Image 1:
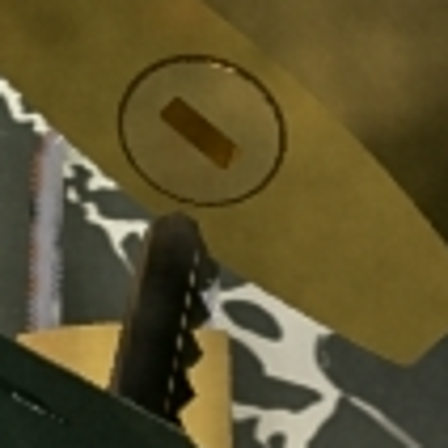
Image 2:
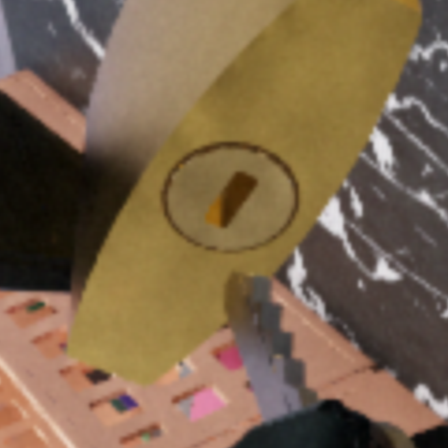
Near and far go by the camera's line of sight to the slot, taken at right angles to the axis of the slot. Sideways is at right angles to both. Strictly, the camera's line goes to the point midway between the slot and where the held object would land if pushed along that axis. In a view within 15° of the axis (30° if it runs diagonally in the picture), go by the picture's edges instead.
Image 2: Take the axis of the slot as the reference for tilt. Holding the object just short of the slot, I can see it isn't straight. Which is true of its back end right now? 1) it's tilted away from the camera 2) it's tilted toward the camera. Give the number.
2

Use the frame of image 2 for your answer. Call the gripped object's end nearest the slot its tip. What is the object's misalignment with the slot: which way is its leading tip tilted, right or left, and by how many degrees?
Left, 11.5 degrees

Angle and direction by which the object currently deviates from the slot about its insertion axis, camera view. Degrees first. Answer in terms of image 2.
9.7° counterclockwise

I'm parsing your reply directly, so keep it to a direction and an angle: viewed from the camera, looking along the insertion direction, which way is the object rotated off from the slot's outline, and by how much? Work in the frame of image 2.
counterclockwise 9.7°
